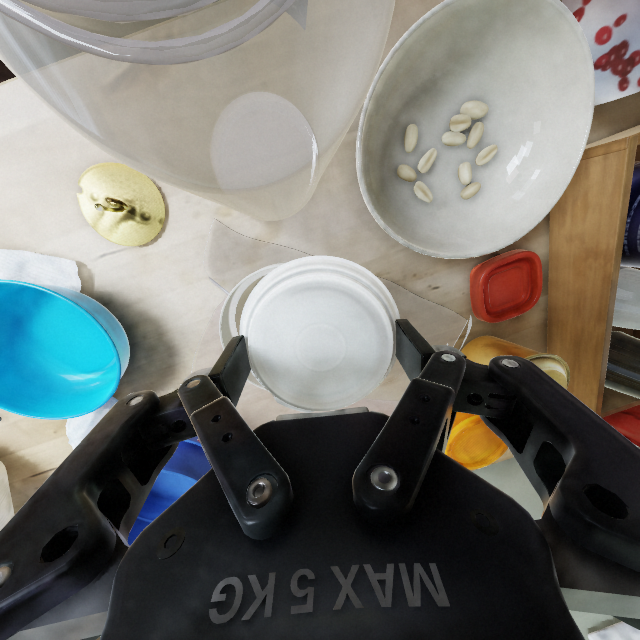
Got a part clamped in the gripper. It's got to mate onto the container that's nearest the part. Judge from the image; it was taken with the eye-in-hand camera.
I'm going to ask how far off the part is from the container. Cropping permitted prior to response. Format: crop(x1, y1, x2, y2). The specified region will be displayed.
crop(120, 160, 460, 500)
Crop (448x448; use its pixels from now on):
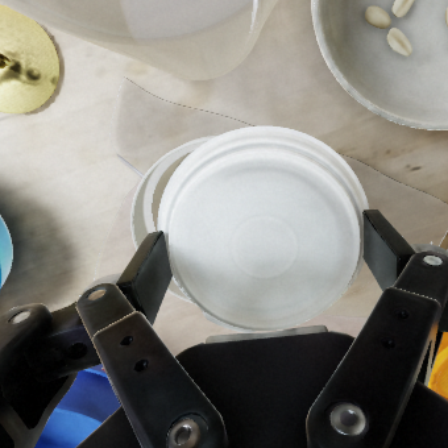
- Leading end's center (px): (263, 238)
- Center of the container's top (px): (224, 230)
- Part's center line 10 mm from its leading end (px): (263, 246)
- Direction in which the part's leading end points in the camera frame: [0.00, -0.26, 0.97]
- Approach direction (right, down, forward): [-0.11, -0.34, 0.93]
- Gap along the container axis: 18.7 mm
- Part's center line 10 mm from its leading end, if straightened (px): (265, 248)
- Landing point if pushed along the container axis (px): (259, 223)
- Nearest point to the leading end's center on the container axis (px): (223, 247)
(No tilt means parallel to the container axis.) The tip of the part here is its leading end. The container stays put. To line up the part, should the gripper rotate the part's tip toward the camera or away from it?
Rotate the tip 6° toward the camera.
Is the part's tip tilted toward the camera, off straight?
No.
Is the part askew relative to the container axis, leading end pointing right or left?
Right
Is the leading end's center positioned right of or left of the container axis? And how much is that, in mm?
18.4 mm right
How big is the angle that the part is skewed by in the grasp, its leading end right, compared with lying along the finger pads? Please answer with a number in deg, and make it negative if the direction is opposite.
0
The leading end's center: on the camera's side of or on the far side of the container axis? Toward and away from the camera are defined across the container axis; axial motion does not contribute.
Camera's side
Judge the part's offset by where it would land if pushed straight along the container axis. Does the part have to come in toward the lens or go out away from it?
out
